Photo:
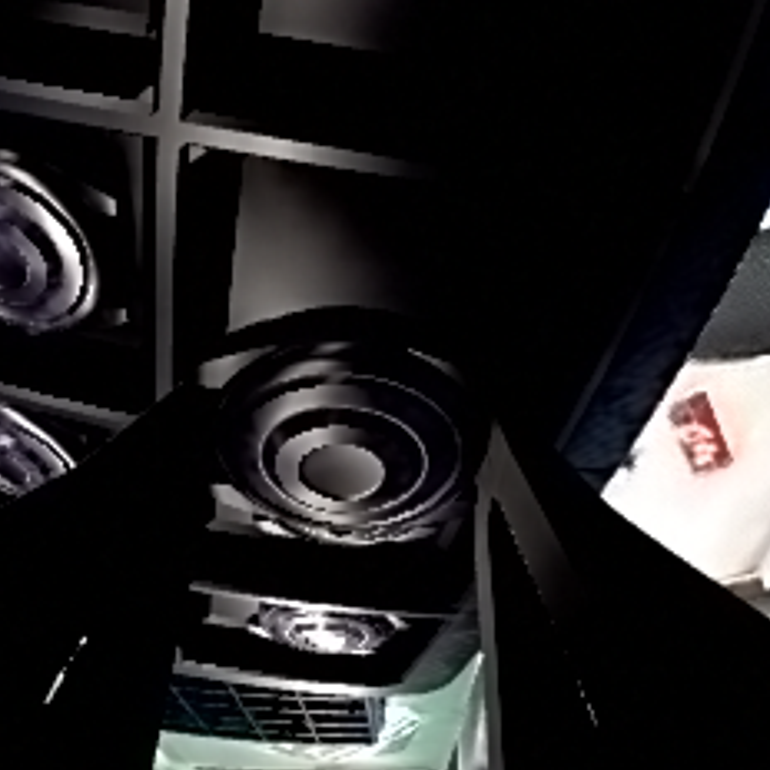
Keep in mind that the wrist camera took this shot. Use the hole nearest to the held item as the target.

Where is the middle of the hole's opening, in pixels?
[397, 349]
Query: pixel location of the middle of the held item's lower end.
[347, 408]
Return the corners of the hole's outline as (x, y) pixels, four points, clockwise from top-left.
[180, 143], [677, 220], [545, 476], [174, 432]
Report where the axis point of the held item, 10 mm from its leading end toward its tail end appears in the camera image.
[343, 458]
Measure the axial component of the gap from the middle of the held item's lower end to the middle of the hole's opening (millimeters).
9 mm
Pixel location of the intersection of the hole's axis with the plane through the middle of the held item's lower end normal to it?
[398, 395]
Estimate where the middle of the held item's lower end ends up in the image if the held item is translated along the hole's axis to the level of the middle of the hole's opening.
[350, 362]
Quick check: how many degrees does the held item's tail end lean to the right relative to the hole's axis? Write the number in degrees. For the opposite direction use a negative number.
0
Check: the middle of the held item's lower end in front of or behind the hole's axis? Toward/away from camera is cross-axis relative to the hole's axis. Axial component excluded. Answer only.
behind
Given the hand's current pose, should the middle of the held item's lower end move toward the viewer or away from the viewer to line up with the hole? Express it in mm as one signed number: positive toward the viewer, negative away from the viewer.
3
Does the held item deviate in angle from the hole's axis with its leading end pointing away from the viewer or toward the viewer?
away
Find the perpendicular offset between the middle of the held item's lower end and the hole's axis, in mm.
8 mm
